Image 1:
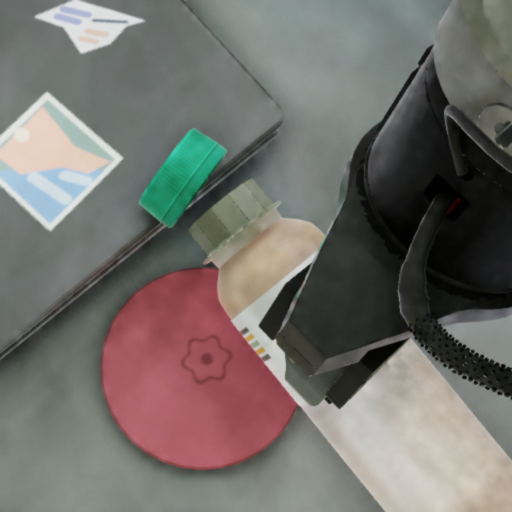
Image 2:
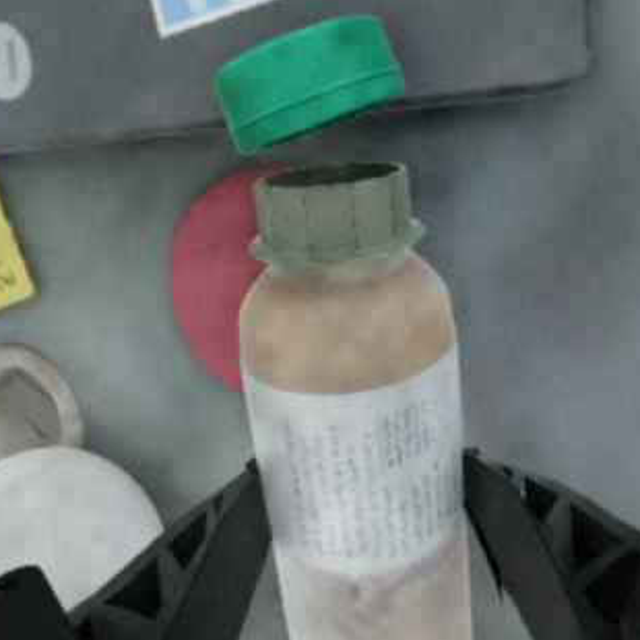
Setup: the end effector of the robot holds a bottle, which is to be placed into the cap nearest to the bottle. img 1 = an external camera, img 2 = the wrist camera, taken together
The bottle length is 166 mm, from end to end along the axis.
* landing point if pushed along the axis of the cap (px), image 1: (199, 189)
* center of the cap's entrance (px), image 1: (199, 189)
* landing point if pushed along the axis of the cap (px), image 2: (313, 128)
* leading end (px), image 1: (220, 205)

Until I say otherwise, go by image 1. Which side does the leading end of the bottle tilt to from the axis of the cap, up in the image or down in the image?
up

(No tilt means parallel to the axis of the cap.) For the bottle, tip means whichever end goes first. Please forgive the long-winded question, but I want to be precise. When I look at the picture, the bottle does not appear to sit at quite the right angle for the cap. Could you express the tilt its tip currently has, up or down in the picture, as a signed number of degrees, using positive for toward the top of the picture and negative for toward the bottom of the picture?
+15°

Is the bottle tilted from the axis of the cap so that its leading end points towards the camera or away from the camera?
away
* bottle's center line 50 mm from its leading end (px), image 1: (296, 298)
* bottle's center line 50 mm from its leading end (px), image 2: (353, 368)
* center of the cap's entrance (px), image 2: (324, 124)
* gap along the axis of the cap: 10.8 mm
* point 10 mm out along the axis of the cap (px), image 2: (340, 165)
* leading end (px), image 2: (330, 173)

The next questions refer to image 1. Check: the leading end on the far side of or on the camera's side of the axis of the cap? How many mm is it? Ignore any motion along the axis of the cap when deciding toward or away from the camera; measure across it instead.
camera's side, 4.5 mm
